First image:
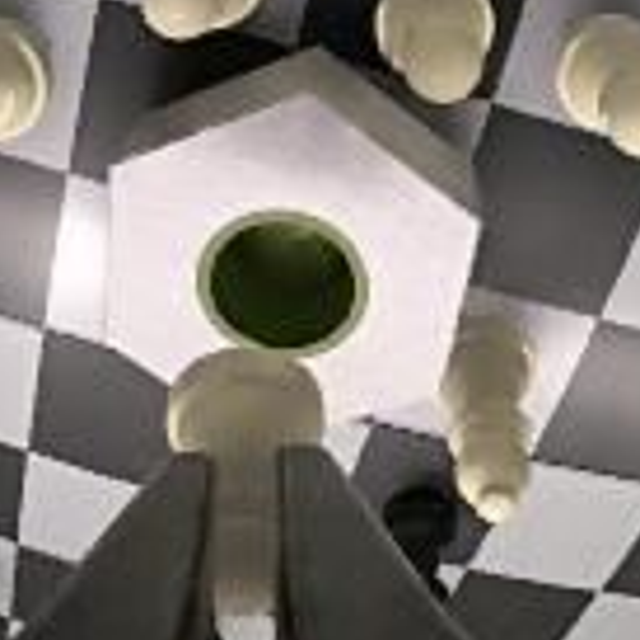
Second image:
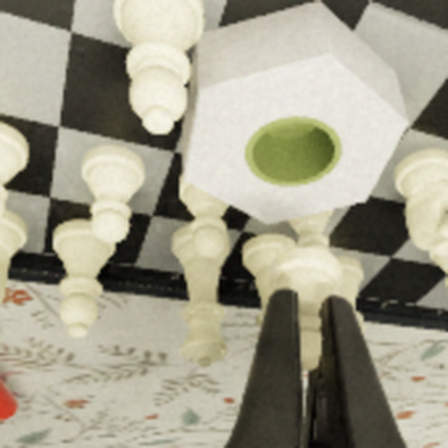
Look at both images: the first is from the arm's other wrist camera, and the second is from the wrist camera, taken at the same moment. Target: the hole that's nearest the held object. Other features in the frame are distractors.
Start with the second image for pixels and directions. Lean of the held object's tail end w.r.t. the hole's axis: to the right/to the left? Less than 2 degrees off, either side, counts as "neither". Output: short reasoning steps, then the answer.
Leading end at (305, 270)
20 mm back along its center line: (305, 349)
If it were straight, that would be at (317, 356)
The difference has a component of 10.9 px to the left
At about 5.2 px/mm, that's 10.9 / 5.2 = 2.1 mm
Its tail end leans asin(2.1 / 20) = 6° that way, so its leading end points to the right
Answer: Left
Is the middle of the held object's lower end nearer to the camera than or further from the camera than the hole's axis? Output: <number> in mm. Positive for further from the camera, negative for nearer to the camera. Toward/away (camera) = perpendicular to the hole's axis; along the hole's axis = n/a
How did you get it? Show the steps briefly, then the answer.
The second image: leading end at (305, 270), hole at (293, 153)
The first image: leading end at (246, 402), hole at (281, 288)
Let g be the gap along the axis, d the offset away from the second image's camera, and s the offset to the right in the second image
s ≈ -0.7 mm
In the second image it looks 23.8 mm out along the axis: 0.72 g + 0.69 d = 23.8
In the first image it looks 11.7 mm out along the axis: 0.52 g - 0.78 d + 0.35 s = 11.7
Solving: g = 29.1 mm, d = 4.1 mm
Answer: 4.1
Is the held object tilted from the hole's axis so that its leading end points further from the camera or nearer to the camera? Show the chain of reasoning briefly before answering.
Leading end at (305, 270)
20 mm back along its center line: (305, 349)
If it were straight, that would be at (317, 356)
The difference has a component of 6.2 px nearer to the camera
At about 2.22 px/mm, that's 6.2 / 2.22 = 2.8 mm
Its tail end leans asin(2.8 / 20) = 8° that way, so its leading end points further from the camera
Answer: Further
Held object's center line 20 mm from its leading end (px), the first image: (244, 570)
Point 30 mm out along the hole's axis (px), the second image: (308, 263)
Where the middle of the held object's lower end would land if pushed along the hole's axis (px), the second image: (292, 166)
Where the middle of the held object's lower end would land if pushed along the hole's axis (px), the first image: (279, 258)
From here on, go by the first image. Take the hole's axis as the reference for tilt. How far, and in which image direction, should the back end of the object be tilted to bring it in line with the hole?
9° to the left
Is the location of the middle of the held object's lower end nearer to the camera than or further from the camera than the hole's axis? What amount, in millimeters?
Nearer, 4.1 mm
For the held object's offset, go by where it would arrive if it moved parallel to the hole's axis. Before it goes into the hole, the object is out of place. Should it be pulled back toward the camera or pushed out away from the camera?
Pushed out
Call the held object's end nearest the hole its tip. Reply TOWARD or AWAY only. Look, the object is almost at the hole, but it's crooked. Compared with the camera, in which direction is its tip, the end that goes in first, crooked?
TOWARD
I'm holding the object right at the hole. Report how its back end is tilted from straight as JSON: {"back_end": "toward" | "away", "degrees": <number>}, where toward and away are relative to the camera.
{"back_end": "away", "degrees": 5}
